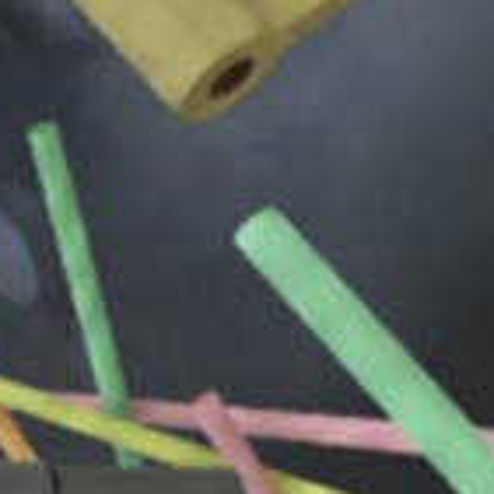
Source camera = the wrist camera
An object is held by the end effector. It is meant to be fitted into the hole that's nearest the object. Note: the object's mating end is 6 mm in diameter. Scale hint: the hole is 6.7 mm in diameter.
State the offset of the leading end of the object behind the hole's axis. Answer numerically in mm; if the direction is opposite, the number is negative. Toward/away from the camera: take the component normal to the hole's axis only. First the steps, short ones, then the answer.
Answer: Leading end at [256, 226], hole at [232, 78]
Gap along the axis ≈ 15.9 mm
Pushed straight in, it lands at [166, 126]
Its miss has a component of 5.0 px toward the viewer
Scale that way ≈ 3.05 px/mm
Offset = 5.0 / 3.05 = 1.6 mm
Final answer: -1.6
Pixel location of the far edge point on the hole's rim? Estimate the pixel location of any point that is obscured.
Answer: [237, 86]
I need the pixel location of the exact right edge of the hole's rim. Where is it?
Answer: [253, 60]
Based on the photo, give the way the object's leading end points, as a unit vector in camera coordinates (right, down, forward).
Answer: [-0.68, -0.70, 0.21]
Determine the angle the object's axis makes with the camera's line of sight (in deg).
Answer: 69
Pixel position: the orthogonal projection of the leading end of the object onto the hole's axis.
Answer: [320, 174]
